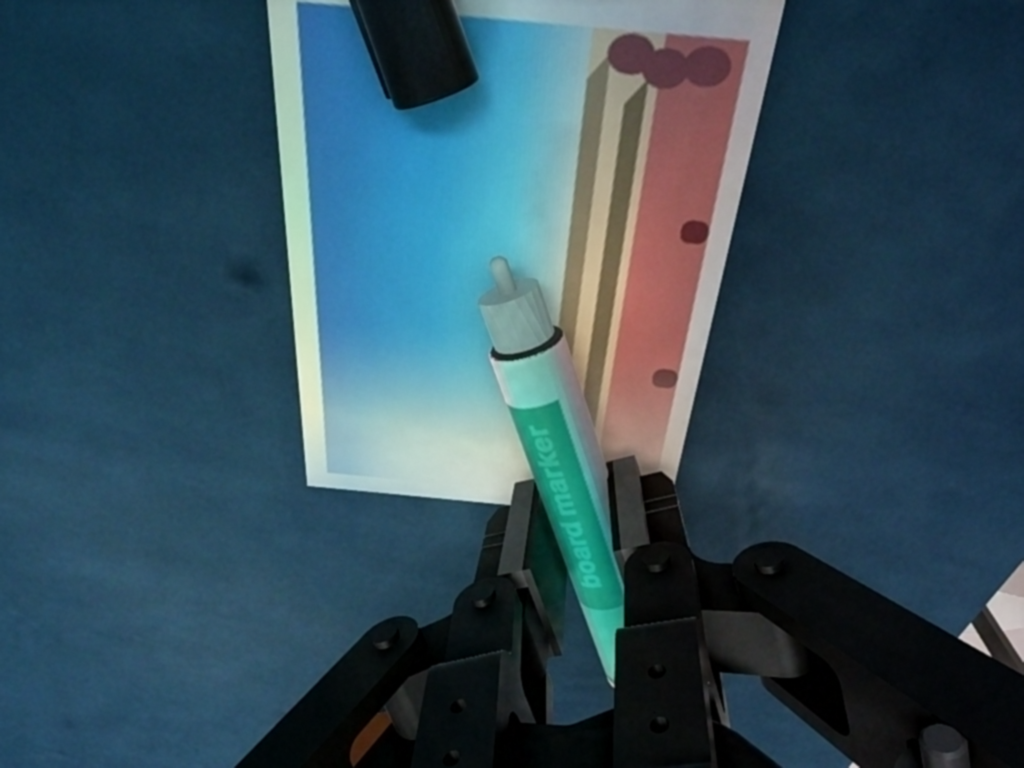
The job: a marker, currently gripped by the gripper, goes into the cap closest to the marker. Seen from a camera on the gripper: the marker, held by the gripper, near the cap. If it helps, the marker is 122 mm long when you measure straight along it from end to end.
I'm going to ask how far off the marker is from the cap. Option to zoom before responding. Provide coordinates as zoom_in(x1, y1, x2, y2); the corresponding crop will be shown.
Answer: zoom_in(170, 0, 690, 520)
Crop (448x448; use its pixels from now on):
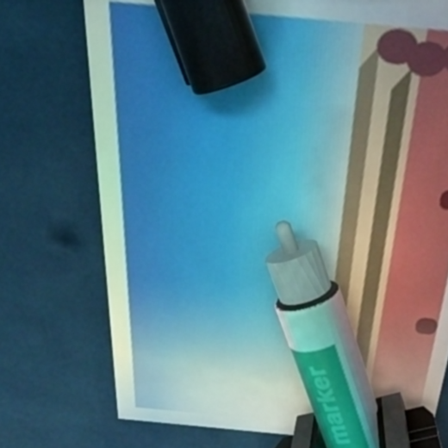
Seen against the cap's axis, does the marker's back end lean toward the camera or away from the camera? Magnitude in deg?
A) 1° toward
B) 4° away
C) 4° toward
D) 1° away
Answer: C
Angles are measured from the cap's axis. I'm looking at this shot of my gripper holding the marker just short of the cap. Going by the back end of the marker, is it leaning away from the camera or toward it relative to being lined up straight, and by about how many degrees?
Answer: Toward the camera, 4°
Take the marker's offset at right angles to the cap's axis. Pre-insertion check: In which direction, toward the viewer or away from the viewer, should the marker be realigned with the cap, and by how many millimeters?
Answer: Away from the viewer, 6.4 mm
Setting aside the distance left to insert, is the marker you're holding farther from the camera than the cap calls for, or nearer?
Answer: Nearer
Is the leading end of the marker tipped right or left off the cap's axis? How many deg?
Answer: 0°
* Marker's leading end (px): (280, 220)
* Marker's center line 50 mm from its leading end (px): (342, 402)
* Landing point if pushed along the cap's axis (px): (233, 84)
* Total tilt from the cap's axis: 4°
